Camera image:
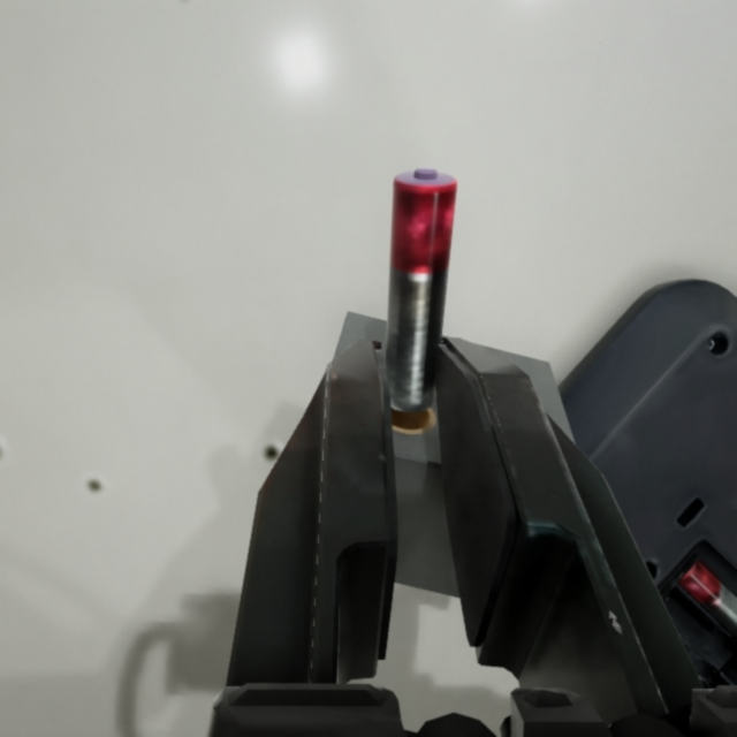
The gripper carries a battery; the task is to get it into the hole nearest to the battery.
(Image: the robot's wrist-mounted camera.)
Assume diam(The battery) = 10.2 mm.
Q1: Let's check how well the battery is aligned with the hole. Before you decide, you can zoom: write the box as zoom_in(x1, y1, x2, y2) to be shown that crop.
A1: zoom_in(310, 170, 580, 440)
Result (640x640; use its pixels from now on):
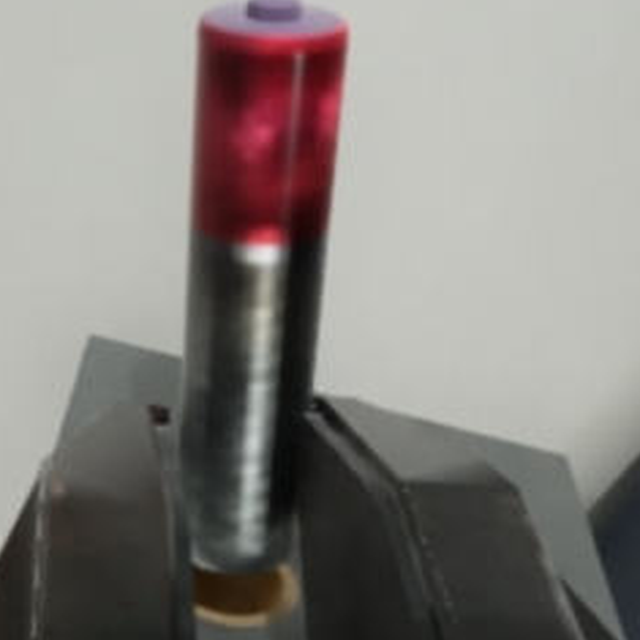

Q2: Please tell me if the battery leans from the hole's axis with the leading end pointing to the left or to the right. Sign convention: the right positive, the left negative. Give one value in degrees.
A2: 12

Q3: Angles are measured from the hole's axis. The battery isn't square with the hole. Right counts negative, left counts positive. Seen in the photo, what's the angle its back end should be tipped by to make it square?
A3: -12°

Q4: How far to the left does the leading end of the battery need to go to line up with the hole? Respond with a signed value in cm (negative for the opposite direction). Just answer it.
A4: 0.04

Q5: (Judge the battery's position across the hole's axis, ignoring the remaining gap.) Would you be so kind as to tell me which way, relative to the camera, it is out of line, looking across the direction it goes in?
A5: Toward the camera

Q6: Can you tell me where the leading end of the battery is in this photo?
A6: (235, 545)

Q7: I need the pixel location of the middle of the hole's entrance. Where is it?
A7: (221, 572)

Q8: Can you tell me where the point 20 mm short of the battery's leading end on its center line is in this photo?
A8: (250, 330)

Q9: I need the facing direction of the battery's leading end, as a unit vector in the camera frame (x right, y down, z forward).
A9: [-0.02, 0.85, 0.53]

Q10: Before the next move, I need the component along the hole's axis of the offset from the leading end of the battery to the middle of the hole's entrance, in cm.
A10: 0.43

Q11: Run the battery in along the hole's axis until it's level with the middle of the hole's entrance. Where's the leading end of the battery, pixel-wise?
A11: (222, 584)
